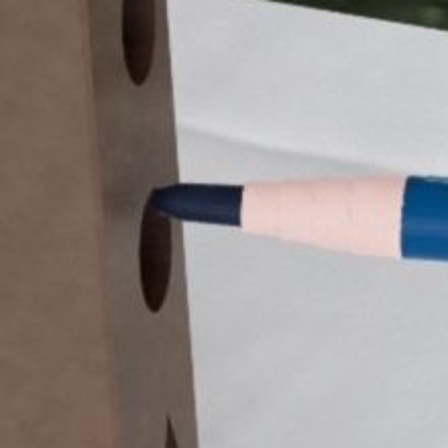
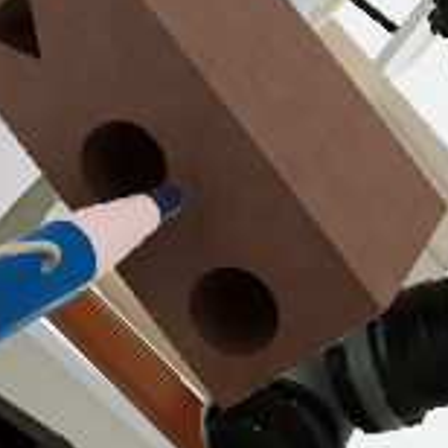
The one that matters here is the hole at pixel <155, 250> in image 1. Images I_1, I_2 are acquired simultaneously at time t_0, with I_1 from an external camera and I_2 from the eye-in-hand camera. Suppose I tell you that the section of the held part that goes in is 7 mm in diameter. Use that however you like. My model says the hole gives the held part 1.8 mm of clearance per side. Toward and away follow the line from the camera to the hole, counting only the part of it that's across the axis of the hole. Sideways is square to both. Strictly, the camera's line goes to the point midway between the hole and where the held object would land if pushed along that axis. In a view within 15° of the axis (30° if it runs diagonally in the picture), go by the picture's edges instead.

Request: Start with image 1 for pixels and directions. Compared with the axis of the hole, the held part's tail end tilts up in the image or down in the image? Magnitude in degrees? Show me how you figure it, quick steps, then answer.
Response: Leading end at (149, 199)
20 mm back along its center line: (388, 216)
If it were straight, that would be at (385, 203)
The difference has a component of 13.1 px down in the image
At about 12.1 px/mm, that's 13.1 / 12.1 = 1.1 mm
Its tail end leans asin(1.1 / 20) = 3° that way, so its leading end points up in the image
=> Down, 3°

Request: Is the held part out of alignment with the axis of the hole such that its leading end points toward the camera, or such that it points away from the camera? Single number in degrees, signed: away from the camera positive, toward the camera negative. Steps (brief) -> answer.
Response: If it were straight, the held part would be seen about 75° from end-on
It's seen about 80° from end-on
Its tail end leans 80 - 75 = 5° away from the camera, so its leading end points toward the camera
=> -5

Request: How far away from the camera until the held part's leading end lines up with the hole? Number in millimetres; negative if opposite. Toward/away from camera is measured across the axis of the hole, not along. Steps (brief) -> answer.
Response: Image 1: leading end at (149, 199), hole at (155, 250)
Image 2: leading end at (180, 192), hole at (122, 167)
Let g be the gap along the axis, d the offset away from image 1's camera, and s the offset downward in image 1
s ≈ -4.2 mm
In image 1 it looks -0.6 mm out along the axis: 0.97 g + 0.26 d = -0.6
In image 2 it looks -3.8 mm out along the axis: 0.52 g + 0.83 d - 0.21 s = -3.8
Solving: g = 1.1 mm, d = -6.3 mm
=> +6.3

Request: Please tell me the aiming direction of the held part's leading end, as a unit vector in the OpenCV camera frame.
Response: [-1.00, -0.07, 0.05]

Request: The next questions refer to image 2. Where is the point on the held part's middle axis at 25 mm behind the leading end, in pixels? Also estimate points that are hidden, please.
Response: (43, 267)

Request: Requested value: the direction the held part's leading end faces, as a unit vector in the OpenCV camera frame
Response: [0.60, -0.18, 0.78]

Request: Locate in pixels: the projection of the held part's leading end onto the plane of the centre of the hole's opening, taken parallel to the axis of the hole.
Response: (184, 189)

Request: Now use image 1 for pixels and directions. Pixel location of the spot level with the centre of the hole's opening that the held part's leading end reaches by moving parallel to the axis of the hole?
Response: (136, 199)

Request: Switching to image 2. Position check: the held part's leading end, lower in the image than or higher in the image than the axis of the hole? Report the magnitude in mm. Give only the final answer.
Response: Lower, 5.8 mm
